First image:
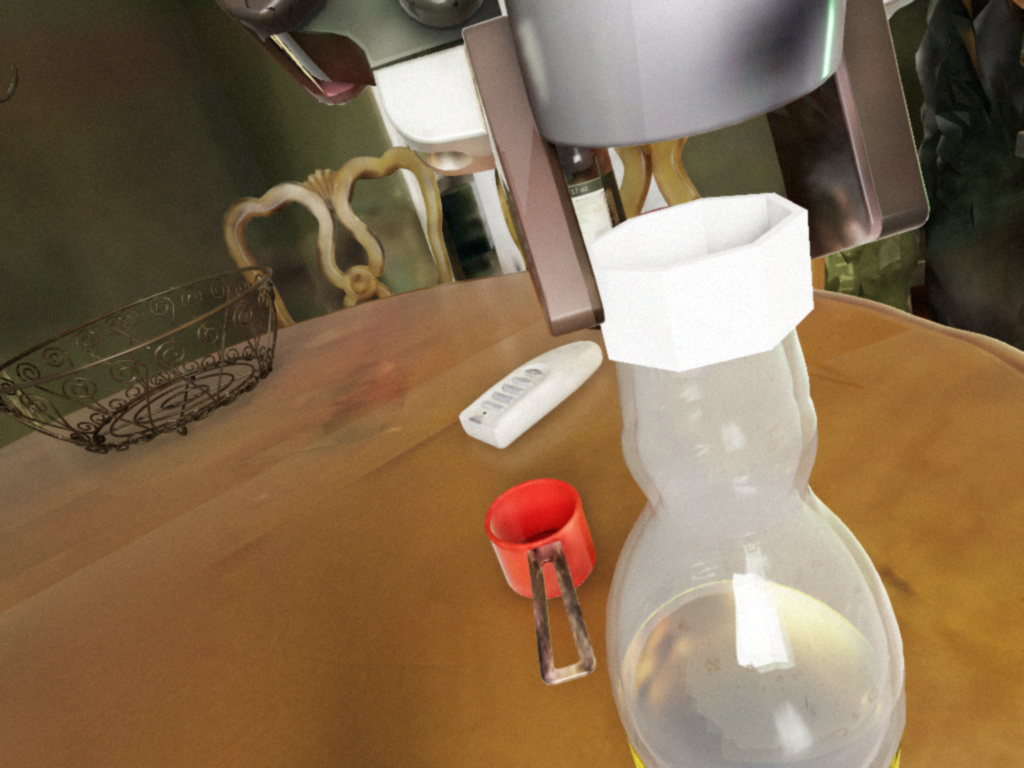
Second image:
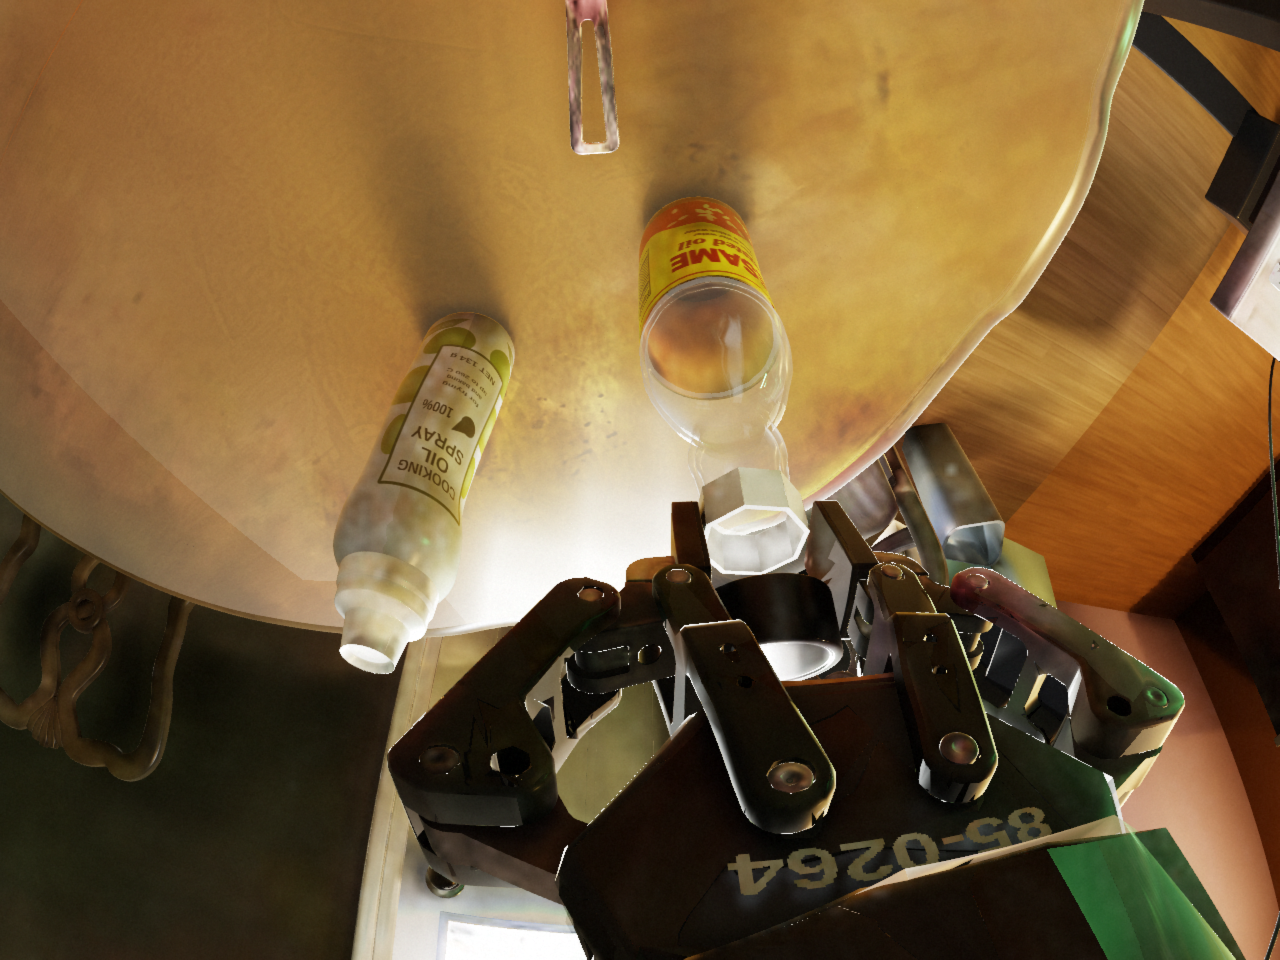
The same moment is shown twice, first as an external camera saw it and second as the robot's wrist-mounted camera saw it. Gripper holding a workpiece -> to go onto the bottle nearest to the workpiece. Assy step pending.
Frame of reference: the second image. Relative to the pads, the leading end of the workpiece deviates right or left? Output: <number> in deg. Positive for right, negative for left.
-1
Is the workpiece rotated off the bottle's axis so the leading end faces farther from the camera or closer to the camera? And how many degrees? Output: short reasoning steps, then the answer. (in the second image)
If it were straight, the workpiece would be seen about 57° from end-on
It's seen about 66° from end-on
Its rear end leans 66 - 57 = 9° farther from the camera, so its leading end points closer to the camera
Answer: Closer, 9°
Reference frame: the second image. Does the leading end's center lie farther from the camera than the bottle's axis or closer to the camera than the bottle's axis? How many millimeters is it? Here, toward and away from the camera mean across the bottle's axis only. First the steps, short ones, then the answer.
The second image: leading end at x=763, y=603, bottle at x=754, y=542
The first image: leading end at x=676, y=93, bottle at x=684, y=229
Let g be the gap along the axis, d the offset away from the second image's camera, and s the offset to the right in the second image
s ≈ -0.1 mm
In the second image it looks 15.7 mm out along the axis: 0.78 g + 0.63 d = 15.7
In the first image it looks 15.8 mm out along the axis: 0.96 g - 0.25 d + 0.14 s = 15.8
Solving: g = 17.4 mm, d = 3.4 mm
Answer: Farther, 3.4 mm
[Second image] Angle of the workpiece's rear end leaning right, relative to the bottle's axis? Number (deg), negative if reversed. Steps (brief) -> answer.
Leading end at x=763, y=603
10 mm back along its center line: x=768, y=640
If it were straight, that would be at x=768, y=637
The difference has a component of 0.9 px left
At about 4.09 px/mm, that's 0.9 / 4.09 = 0.2 mm
Its rear end leans asin(0.2 / 10) = 1° that way, so its leading end points right
Answer: -1
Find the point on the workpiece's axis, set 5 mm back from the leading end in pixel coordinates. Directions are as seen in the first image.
x=672, y=47
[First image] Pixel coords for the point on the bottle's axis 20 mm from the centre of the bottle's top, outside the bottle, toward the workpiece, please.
x=658, y=73
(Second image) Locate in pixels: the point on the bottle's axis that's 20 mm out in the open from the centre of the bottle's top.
x=764, y=604
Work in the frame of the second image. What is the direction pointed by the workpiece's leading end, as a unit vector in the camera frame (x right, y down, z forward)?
[-0.02, -0.80, 0.59]
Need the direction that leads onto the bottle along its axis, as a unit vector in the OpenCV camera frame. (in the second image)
[0.00, -0.70, 0.72]
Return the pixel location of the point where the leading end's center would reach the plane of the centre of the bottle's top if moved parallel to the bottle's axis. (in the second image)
x=755, y=550
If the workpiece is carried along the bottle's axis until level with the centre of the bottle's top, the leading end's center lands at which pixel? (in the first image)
x=697, y=233
